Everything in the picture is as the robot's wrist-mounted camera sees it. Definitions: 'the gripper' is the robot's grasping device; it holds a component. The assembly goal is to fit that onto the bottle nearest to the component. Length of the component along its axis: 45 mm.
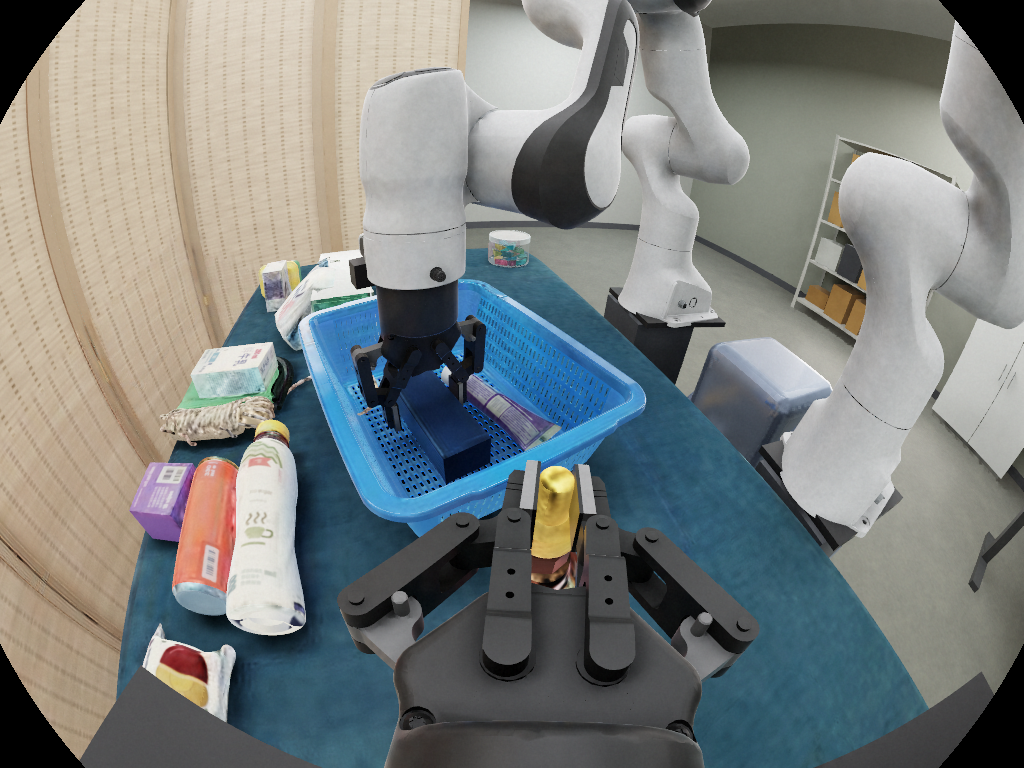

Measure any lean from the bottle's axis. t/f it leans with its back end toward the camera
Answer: true

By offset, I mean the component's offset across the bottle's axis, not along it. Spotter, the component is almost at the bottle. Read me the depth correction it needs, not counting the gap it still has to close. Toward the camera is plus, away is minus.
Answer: +4.1 mm
